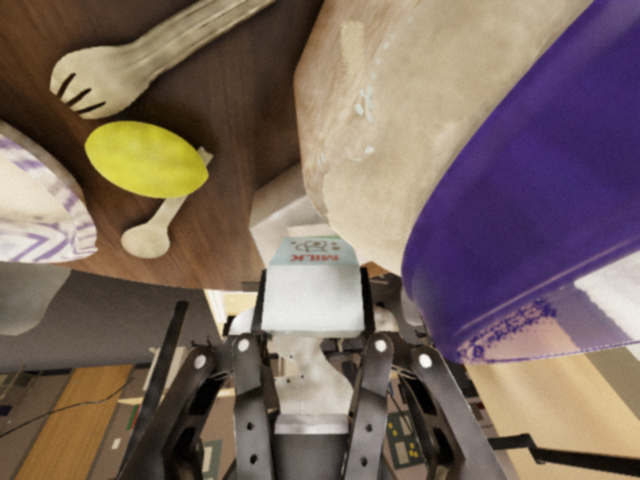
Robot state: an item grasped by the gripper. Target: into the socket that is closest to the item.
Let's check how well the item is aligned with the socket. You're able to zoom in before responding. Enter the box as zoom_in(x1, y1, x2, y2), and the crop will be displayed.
zoom_in(220, 170, 440, 390)
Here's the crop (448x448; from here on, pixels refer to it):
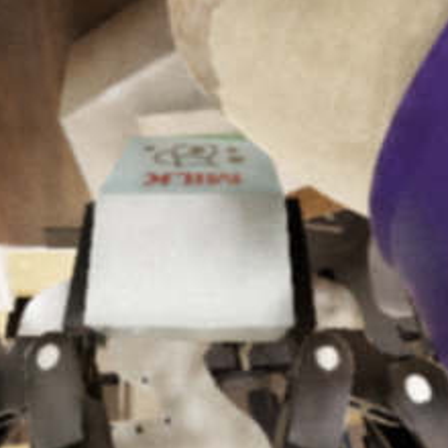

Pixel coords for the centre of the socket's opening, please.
(203, 156)

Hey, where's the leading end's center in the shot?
(198, 191)

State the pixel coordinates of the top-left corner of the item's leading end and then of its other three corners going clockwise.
(129, 135), (262, 131), (261, 243), (140, 245)

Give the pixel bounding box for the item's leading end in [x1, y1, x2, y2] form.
[129, 131, 262, 245]

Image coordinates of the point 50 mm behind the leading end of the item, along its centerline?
(191, 264)

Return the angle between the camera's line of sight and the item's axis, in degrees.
26 degrees

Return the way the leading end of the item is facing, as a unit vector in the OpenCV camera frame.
[0.03, -0.33, 0.94]

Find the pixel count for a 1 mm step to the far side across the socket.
1.4

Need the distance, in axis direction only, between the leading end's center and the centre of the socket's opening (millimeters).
17 mm

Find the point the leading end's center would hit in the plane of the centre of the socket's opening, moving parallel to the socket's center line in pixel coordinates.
(194, 160)

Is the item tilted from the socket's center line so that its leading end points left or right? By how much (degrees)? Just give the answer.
right, 5 degrees

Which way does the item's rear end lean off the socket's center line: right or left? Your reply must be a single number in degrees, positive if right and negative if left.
-5

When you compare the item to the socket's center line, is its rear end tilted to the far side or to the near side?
near side

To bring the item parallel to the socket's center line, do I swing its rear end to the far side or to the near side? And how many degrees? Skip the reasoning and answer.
far side, 31 degrees

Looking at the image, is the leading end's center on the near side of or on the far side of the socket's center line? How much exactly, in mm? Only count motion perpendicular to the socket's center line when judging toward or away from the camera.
far side, 2 mm

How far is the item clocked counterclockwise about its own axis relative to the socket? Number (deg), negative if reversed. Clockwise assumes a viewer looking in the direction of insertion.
-1
